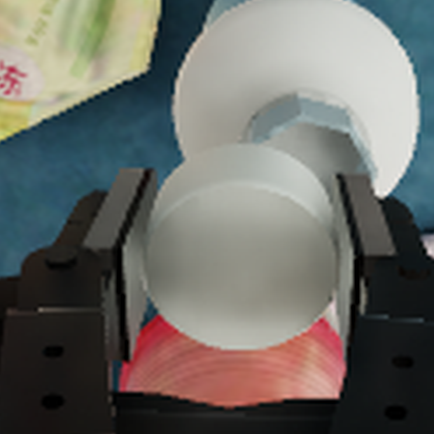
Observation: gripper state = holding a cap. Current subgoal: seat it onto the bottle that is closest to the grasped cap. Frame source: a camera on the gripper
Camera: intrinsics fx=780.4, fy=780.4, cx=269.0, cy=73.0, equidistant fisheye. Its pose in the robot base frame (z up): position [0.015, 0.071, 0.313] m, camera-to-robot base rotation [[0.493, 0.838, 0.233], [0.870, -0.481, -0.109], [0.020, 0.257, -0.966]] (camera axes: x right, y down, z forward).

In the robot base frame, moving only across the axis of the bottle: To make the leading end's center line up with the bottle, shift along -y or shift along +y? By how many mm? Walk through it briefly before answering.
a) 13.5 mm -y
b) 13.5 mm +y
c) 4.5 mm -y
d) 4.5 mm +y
Move right ≈ 14.4 mm, along [0.43, 0.90, 0.00]
Move to the far side ≈ -1.2 mm, along [0.90, -0.43, 0.00]
y: 14.4 × 0.9 + -1.2 × -0.43 = 13.5 mm
Final answer: b
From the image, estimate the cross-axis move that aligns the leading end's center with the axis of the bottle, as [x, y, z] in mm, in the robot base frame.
[5.1, 13.5, 0.0]
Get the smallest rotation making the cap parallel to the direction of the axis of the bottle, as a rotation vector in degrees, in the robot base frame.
[-1, -1, 0]
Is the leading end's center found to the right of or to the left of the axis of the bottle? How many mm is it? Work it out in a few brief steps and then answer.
Leading end at (242, 228), bottle at (308, 180)
Gap along the axis ≈ 19.0 mm
Pushed straight on, it lands at (243, 190)
Its miss has a component of 66.0 px left
Scale that way ≈ 4.58 px/mm
Offset = 66.0 / 4.58 = 14.4 mm
Final answer: left, 14.4 mm
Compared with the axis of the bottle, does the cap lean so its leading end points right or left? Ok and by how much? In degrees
0°
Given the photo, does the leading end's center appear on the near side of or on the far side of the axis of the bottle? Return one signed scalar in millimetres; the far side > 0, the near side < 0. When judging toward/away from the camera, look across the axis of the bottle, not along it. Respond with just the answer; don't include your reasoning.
1.2
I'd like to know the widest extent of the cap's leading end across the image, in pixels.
183 px
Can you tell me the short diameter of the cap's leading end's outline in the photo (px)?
161 px
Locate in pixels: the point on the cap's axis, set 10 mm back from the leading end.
(241, 253)
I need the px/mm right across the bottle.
4.6
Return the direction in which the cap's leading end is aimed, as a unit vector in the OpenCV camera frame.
[-0.02, -0.28, 0.96]
